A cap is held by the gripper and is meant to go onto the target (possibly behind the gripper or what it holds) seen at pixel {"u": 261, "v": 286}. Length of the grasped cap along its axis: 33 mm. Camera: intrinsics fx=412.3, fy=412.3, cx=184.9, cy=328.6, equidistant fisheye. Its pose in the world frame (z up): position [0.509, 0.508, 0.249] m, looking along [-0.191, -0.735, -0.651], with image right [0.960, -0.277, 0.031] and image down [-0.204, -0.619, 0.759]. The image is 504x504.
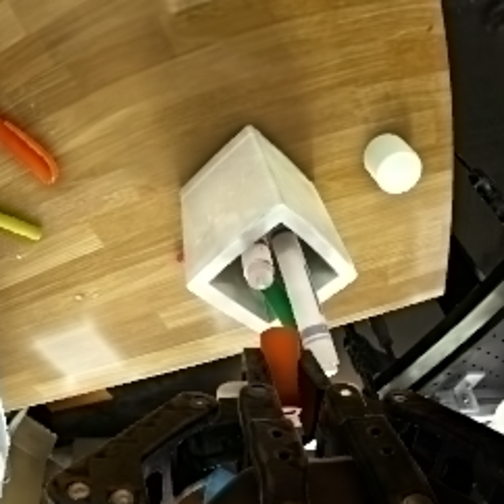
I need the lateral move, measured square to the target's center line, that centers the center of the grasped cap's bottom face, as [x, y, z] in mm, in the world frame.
[-2.6, 2.4, 0.0]

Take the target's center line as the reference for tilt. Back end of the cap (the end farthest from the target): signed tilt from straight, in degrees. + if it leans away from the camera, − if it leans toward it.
12°

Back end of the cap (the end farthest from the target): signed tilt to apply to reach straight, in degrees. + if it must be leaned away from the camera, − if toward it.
-12°

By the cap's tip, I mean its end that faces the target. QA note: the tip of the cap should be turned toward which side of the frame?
Left

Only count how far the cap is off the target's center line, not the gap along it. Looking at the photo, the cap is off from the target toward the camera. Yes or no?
No

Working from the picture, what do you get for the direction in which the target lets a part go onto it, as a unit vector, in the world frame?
[0.00, 0.00, -1.00]
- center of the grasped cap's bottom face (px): (278, 334)
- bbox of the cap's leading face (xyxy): [259, 325, 298, 342]
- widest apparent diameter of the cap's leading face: 39 px
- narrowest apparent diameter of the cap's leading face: 17 px
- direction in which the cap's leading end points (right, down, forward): [0.02, -0.89, 0.45]
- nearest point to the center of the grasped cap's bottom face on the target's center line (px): (272, 332)
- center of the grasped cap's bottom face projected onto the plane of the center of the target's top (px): (268, 289)
